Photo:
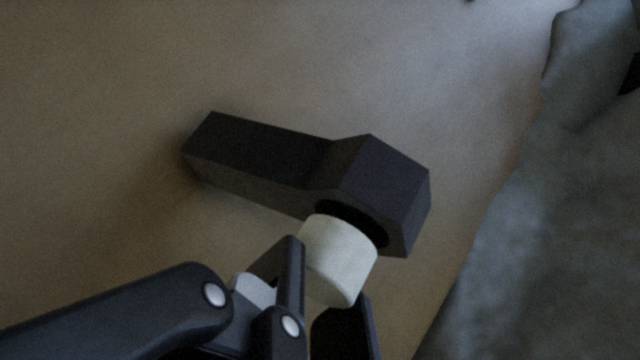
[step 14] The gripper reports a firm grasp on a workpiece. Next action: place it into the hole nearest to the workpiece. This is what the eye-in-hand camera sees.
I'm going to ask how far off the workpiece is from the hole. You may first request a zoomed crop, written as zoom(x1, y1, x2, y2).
zoom(270, 160, 450, 340)
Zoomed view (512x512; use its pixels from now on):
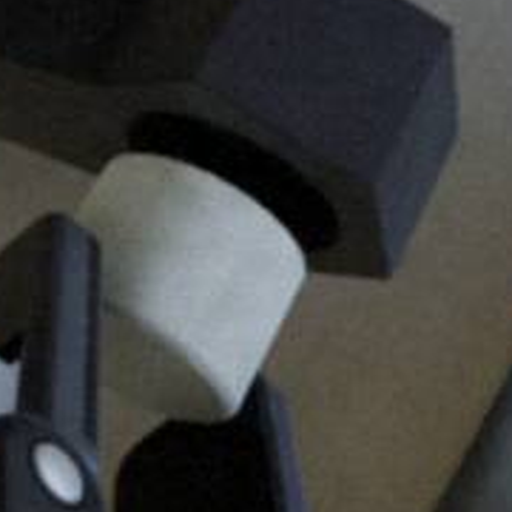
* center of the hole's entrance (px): [230, 184]
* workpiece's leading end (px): [201, 225]
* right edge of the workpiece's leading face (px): [300, 282]
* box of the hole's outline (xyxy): [126, 112, 340, 252]
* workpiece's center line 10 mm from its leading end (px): [161, 297]
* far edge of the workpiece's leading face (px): [181, 263]
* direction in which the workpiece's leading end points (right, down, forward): [0.47, -0.73, 0.49]
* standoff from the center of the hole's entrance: 9.7 mm
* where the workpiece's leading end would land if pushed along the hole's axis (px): [238, 158]

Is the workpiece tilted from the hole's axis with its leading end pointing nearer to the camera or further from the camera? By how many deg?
further, 4°

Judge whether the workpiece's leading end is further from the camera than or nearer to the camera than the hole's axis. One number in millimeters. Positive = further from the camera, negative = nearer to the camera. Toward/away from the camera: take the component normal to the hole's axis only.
-8.7

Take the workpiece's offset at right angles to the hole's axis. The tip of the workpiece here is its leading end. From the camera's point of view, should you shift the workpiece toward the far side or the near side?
The far side
